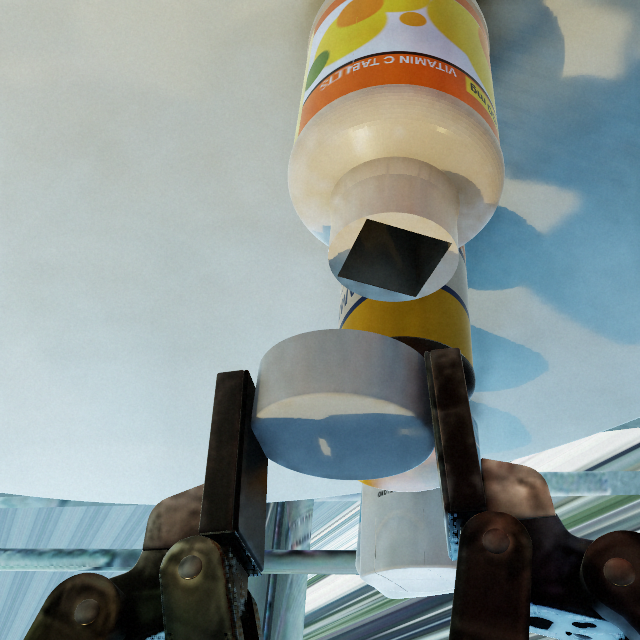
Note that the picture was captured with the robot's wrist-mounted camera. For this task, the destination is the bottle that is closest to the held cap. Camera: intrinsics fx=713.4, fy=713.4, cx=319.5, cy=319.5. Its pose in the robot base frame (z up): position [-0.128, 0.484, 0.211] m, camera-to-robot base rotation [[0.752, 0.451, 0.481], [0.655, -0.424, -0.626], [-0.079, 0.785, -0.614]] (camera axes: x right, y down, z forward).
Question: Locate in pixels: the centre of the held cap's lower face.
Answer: (345, 380)
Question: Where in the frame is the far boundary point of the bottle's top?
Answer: (389, 302)
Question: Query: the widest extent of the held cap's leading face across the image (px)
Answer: 176
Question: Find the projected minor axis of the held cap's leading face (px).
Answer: 92
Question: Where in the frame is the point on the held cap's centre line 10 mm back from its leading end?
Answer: (343, 419)
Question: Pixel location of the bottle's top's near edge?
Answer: (396, 212)
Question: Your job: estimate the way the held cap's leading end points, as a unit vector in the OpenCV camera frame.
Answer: [0.07, -0.80, 0.59]
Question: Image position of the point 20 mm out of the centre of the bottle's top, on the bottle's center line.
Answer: (391, 326)
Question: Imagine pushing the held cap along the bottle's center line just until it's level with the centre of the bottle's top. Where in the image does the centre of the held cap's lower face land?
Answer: (352, 283)
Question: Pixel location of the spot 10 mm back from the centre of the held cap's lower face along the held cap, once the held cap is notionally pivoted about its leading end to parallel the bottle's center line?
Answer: (342, 418)
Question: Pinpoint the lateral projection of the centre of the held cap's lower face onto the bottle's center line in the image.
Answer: (390, 358)
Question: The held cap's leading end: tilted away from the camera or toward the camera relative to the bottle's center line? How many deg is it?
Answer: 1.6° toward
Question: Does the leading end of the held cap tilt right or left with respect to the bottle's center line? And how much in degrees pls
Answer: 0.2° left
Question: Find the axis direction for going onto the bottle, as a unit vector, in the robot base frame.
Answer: [0.00, 0.00, -1.00]
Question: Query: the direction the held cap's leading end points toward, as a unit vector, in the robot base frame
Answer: [-0.02, 0.02, -1.00]
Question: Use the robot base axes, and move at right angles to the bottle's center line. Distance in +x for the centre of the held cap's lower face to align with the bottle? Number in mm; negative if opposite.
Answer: 1
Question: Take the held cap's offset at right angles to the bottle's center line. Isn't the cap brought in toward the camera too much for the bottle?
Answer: No
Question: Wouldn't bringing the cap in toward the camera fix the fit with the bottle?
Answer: Yes
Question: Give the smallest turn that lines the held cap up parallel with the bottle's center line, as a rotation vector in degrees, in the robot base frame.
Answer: [-1, -1, 0]
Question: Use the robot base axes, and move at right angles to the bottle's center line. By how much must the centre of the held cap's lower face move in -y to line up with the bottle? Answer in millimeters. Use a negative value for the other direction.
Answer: -13
